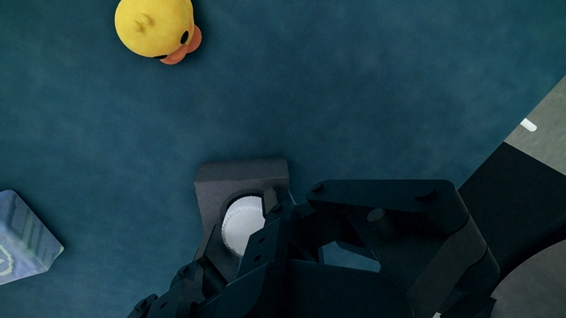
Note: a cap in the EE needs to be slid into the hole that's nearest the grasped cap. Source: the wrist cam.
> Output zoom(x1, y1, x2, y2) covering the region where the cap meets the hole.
zoom(200, 170, 310, 280)
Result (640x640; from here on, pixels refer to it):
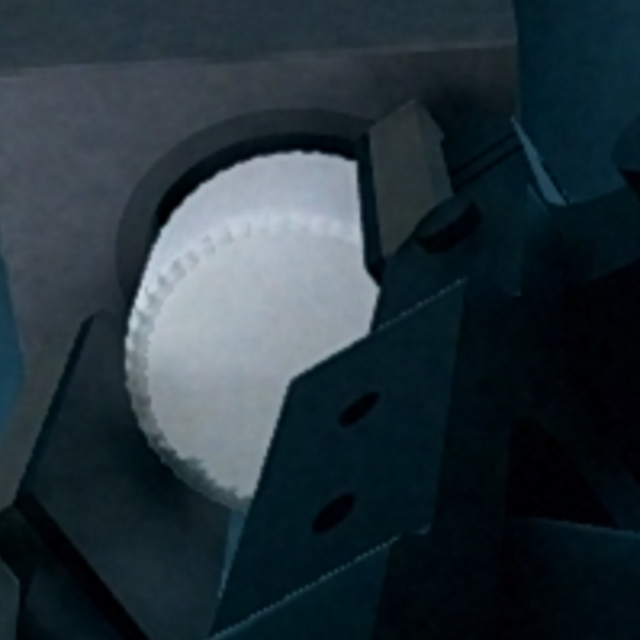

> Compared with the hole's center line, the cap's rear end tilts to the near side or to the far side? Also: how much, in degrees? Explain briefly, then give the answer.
If it were straight, the cap would be seen about 39° from end-on
It's seen about 21° from end-on
Its rear end leans 39 - 21 = 18° to the near side, so its leading end points to the far side
=> 18° to the near side

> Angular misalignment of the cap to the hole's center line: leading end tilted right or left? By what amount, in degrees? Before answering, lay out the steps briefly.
Leading end at (299, 299)
10 mm back along its center line: (295, 338)
If it were straight, that would be at (295, 369)
The difference has a component of 2.0 px left
At about 10.99 px/mm, that's 2.0 / 10.99 = 0.2 mm
Its rear end leans asin(0.2 / 10) = 1° that way, so its leading end points right
=> 1° right

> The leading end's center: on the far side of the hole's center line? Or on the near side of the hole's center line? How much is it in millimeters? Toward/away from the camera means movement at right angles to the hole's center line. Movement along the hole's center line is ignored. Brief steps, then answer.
Leading end at (299, 299), hole at (299, 261)
Gap along the axis ≈ 5.4 mm
Pushed straight in, it lands at (301, 264)
Its miss has a component of 2.9 px to the far side
Scale that way ≈ 8.07 px/mm
Offset = 2.9 / 8.07 = 0.4 mm
=> 0.4 mm to the far side
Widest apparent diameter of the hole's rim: 310 px
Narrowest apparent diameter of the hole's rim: 247 px
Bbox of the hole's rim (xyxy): [143, 132, 453, 380]
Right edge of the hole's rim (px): (452, 267)
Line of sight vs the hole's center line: 38°
